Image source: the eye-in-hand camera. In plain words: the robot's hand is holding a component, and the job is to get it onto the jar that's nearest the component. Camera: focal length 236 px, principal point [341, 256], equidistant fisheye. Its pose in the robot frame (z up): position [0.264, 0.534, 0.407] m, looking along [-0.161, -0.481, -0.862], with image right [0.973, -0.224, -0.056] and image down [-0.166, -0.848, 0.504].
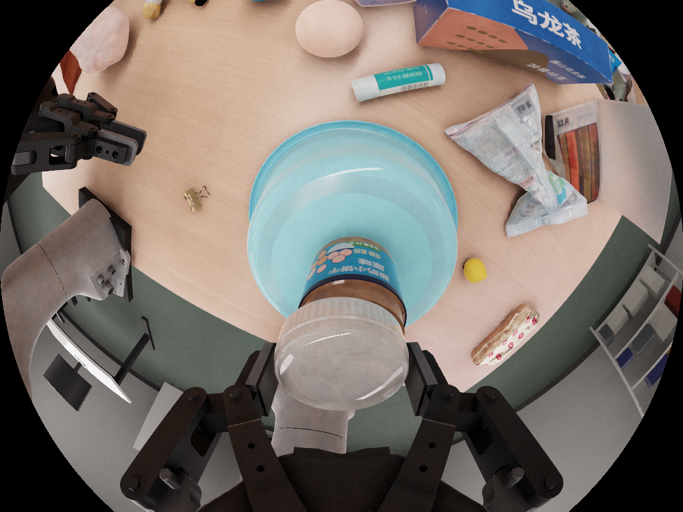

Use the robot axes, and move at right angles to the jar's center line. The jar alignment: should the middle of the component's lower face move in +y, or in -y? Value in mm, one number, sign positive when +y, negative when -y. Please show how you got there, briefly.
Move right ≈ 5.3 mm, along [0.97, -0.24, 0.00]
Move away from the camera ≈ -0.8 mm, along [-0.24, -0.97, 0.00]
y: 5.3 × -0.24 + -0.8 × -0.97 = -0.5 mm
=> -0.5

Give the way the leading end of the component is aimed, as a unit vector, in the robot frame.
[-0.08, -0.10, -0.99]

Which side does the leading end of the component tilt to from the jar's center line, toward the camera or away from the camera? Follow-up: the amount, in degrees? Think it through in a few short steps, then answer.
Leading end at [341, 347]
20 mm back along its center line: [341, 375]
If it were straight, that would be at [339, 377]
The difference has a component of 2.3 px toward the camera
At about 0.97 px/mm, that's 2.3 / 0.97 = 2.4 mm
Its tail end leans asin(2.4 / 20) = 7° that way, so its leading end points away from the camera
=> Away, 7°

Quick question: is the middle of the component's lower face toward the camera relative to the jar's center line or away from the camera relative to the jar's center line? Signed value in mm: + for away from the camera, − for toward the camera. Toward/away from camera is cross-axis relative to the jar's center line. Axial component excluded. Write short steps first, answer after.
Leading end at [341, 347], jar at [351, 338]
Gap along the axis ≈ 6.5 mm
Pushed straight on, it lands at [342, 338]
Its miss has a component of 0.8 px away from the camera
Scale that way ≈ 1.08 px/mm
Offset = 0.8 / 1.08 = 0.7 mm
=> 0.7

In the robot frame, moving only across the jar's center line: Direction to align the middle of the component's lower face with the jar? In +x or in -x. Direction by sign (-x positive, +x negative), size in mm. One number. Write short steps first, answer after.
Move right ≈ 5.3 mm, along [0.97, -0.24, 0.00]
Move away from the camera ≈ -0.8 mm, along [-0.24, -0.97, 0.00]
x: 5.3 × 0.97 + -0.8 × -0.24 = 5.3 mm
=> -5.3

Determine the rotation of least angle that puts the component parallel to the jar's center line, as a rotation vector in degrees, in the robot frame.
[6, -5, 0]

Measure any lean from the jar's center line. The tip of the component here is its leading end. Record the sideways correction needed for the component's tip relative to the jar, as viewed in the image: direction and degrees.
Right, 3°

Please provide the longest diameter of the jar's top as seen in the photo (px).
106 px

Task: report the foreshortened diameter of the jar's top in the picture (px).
68 px

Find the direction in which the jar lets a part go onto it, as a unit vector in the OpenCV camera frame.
[0.06, -0.50, 0.86]

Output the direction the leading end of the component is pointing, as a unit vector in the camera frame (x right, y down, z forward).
[0.00, -0.40, 0.92]
